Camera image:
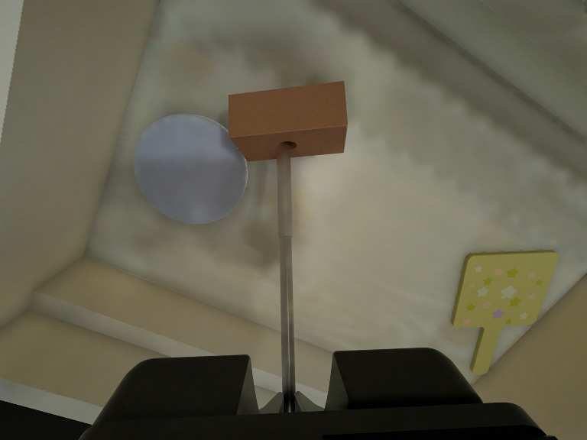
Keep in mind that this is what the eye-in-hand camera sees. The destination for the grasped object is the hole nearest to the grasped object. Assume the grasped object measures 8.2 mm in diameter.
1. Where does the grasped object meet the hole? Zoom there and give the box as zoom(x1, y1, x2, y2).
zoom(230, 120, 330, 220)
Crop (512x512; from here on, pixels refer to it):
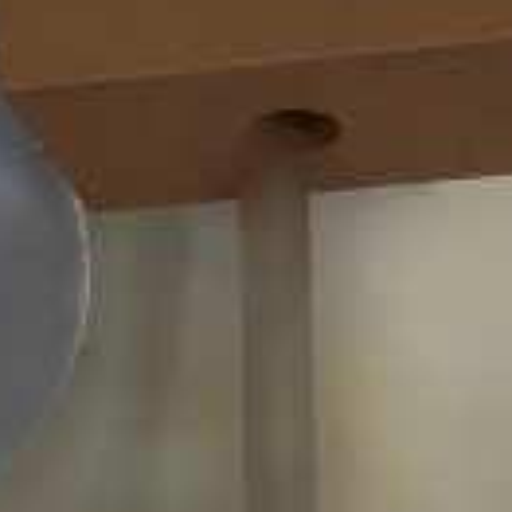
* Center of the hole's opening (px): (292, 132)
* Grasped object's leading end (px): (273, 179)
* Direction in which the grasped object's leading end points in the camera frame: [-0.03, -0.98, 0.18]
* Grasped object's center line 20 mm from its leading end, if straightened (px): (280, 343)
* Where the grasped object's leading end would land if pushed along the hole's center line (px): (272, 155)
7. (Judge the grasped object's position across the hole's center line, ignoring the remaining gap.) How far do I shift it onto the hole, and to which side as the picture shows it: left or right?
2.4 mm to the right
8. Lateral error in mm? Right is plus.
-2.4 mm
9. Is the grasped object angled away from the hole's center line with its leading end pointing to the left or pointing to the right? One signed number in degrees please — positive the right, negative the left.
1
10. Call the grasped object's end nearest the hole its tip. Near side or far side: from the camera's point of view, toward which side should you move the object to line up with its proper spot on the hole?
Near side
